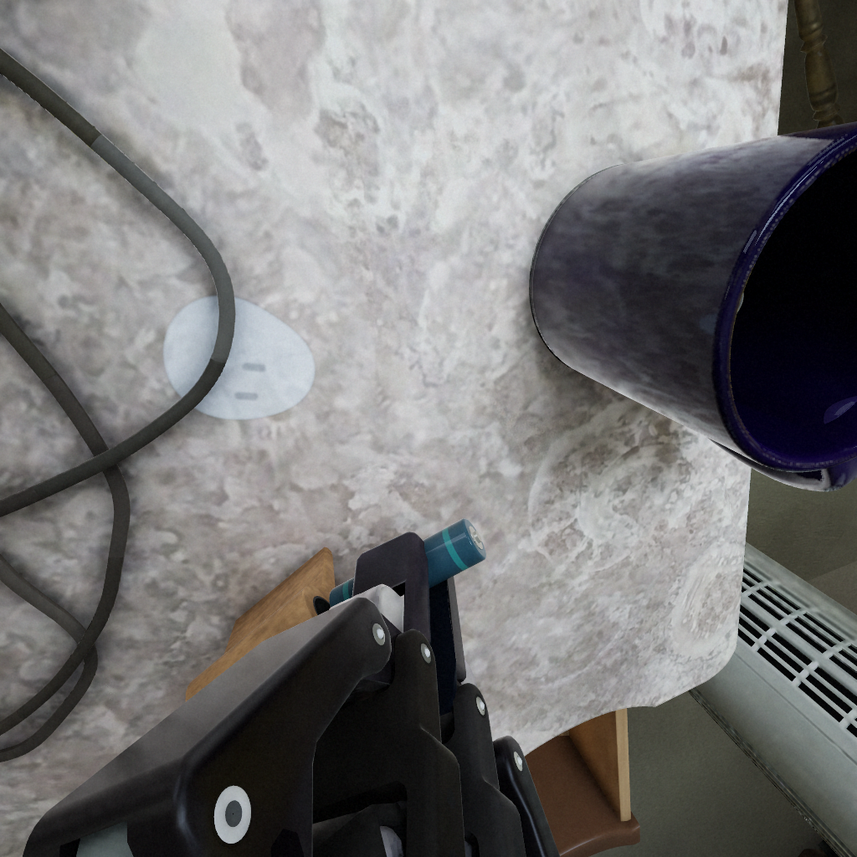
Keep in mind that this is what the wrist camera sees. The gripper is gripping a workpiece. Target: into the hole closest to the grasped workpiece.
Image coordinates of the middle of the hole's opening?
[329, 616]
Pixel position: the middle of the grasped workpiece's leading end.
[340, 609]
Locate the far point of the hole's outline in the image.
[336, 611]
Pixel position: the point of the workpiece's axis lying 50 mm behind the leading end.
[477, 536]
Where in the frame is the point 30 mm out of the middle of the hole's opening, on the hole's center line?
[402, 557]
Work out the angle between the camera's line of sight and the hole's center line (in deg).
70 degrees
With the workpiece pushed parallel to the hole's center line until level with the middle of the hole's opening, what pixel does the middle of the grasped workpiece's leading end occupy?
[328, 619]
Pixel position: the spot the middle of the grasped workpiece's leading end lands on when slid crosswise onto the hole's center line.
[342, 606]
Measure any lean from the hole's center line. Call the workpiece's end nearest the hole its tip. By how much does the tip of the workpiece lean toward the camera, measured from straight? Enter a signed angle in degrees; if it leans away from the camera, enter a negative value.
-10°
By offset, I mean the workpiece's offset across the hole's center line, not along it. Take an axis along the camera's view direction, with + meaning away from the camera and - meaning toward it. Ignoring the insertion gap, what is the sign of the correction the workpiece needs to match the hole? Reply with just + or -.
+
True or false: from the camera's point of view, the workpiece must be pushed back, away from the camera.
True
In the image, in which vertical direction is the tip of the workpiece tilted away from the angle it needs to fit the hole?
Up
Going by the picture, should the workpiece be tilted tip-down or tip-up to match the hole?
tip-down
